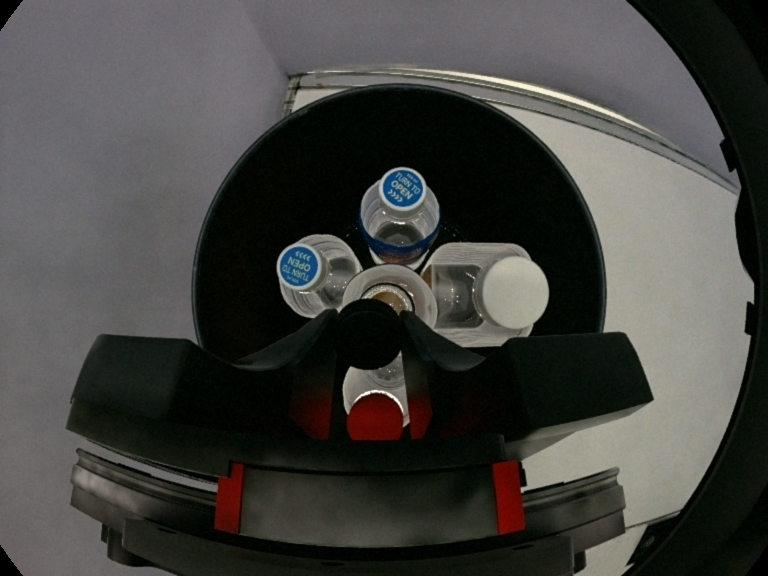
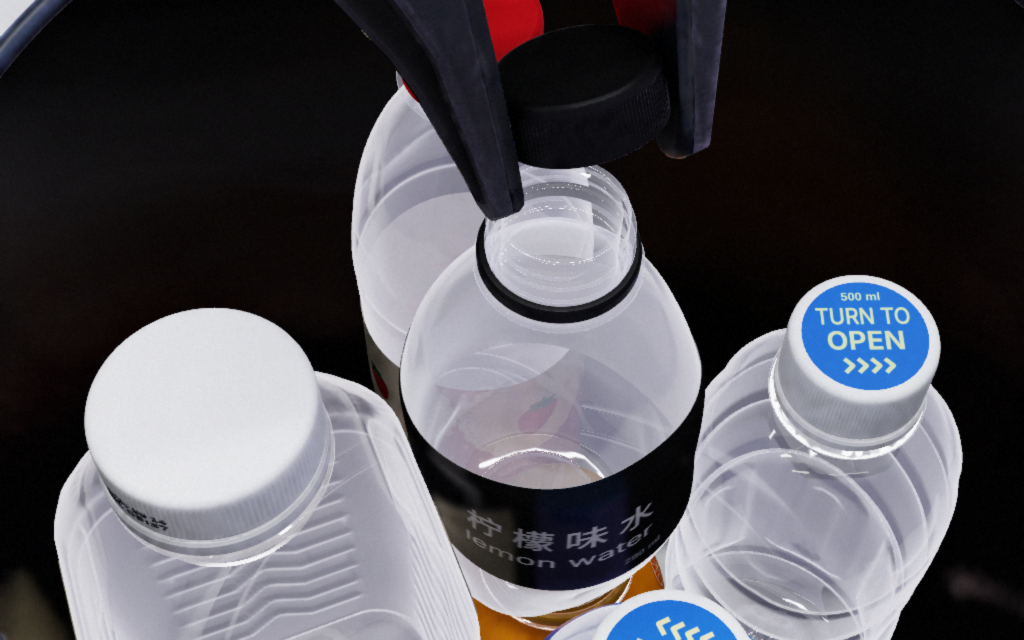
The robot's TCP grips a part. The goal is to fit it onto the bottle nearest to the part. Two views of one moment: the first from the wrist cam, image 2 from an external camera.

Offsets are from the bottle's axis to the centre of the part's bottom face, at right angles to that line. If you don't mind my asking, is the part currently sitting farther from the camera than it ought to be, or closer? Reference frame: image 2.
farther
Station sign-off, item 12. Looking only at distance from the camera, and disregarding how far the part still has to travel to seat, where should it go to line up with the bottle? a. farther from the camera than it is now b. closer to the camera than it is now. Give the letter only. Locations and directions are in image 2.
b
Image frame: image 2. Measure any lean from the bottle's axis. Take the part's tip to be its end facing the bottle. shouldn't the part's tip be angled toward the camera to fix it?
no
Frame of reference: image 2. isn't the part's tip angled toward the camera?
yes
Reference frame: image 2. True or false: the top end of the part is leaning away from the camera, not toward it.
True
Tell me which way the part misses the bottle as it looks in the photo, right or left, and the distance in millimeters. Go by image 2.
Right, 2.6 millimeters
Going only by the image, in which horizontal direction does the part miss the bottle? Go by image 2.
Rightward
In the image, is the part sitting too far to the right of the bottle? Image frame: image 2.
Yes
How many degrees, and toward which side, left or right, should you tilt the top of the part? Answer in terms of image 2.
14 degrees, right
